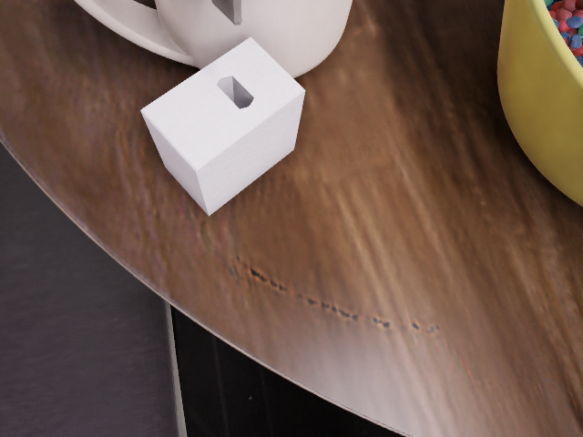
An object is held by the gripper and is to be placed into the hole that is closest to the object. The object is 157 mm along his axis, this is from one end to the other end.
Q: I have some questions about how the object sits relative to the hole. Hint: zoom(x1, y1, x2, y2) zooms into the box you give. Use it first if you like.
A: zoom(160, 0, 320, 160)
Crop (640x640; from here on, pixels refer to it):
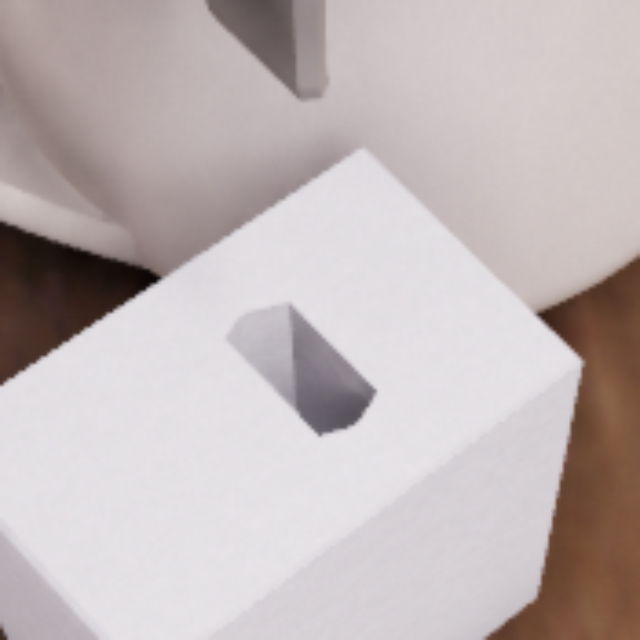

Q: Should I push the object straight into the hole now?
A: Not yet. Swing the object's back end 3° to the left and 3° nearer to the camera, pivoting on its lower end. Shift the object 2.7 mm nearer to the camera. Then push it straight in.

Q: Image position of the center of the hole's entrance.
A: (302, 366)

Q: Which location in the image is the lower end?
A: (268, 52)

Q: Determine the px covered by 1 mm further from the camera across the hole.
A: 11.3

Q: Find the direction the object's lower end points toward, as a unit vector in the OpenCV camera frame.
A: [-0.12, 0.36, 0.92]

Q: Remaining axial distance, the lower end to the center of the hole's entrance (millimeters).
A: 28.4 mm

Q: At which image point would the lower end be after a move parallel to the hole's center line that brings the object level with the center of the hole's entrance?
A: (289, 336)
